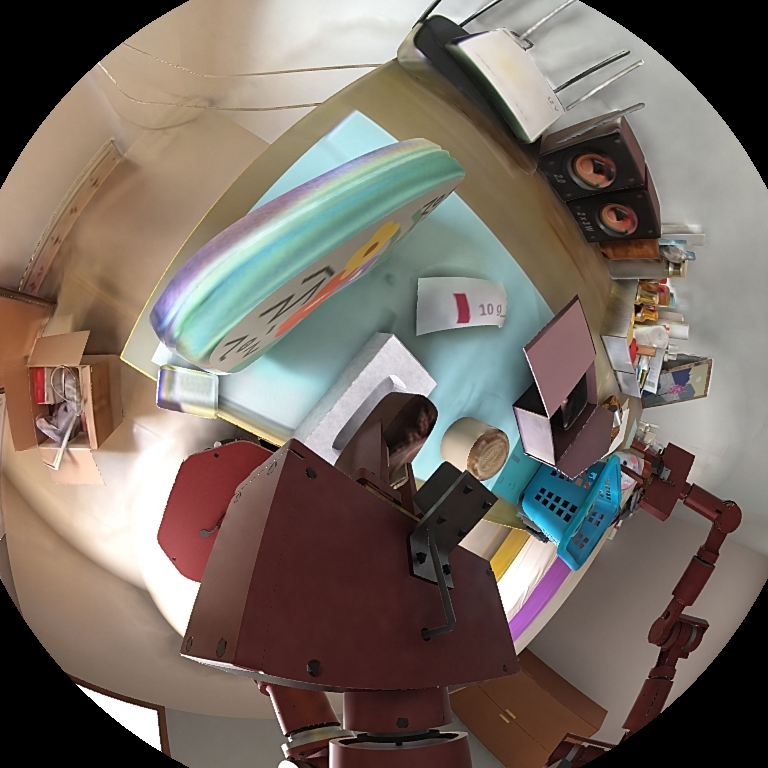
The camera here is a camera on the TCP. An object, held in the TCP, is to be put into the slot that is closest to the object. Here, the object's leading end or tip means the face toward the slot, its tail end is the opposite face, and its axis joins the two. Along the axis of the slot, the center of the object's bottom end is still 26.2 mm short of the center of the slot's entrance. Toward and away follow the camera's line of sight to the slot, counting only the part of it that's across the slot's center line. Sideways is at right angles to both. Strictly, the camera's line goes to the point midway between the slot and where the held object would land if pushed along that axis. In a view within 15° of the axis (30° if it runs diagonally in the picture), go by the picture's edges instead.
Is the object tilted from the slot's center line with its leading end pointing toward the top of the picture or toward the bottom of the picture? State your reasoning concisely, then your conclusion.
Leading end at (372, 440)
30 mm back along its center line: (390, 449)
If it were straight, that would be at (391, 456)
The difference has a component of 5.3 px toward the top of the picture
At about 1.55 px/mm, that's 5.3 / 1.55 = 3.4 mm
Its tail end leans asin(3.4 / 30) = 7° that way, so its leading end points toward the bottom of the picture
Final answer: down
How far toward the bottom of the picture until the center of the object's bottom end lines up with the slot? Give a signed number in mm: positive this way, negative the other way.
-12.2
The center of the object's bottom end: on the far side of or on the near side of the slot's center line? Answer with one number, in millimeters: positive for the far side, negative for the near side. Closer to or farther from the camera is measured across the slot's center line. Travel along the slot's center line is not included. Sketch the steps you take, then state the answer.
Leading end at (372, 440), slot at (370, 418)
Gap along the axis ≈ 26.2 mm
Pushed straight in, it lands at (358, 428)
Its miss has a component of 2.9 px to the near side
Scale that way ≈ 1.07 px/mm
Offset = 2.9 / 1.07 = 2.7 mm
Final answer: -2.7
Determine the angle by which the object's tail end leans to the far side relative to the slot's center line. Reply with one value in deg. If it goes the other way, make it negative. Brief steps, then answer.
Leading end at (372, 440)
30 mm back along its center line: (390, 449)
If it were straight, that would be at (391, 456)
The difference has a component of 4.8 px to the near side
At about 1.23 px/mm, that's 4.8 / 1.23 = 3.9 mm
Its tail end leans asin(3.9 / 30) = 7° that way, so its leading end points to the far side
Final answer: -7
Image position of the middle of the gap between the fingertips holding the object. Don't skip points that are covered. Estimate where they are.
(381, 439)
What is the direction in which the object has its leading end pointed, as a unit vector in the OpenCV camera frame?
[-0.43, -0.03, 0.90]
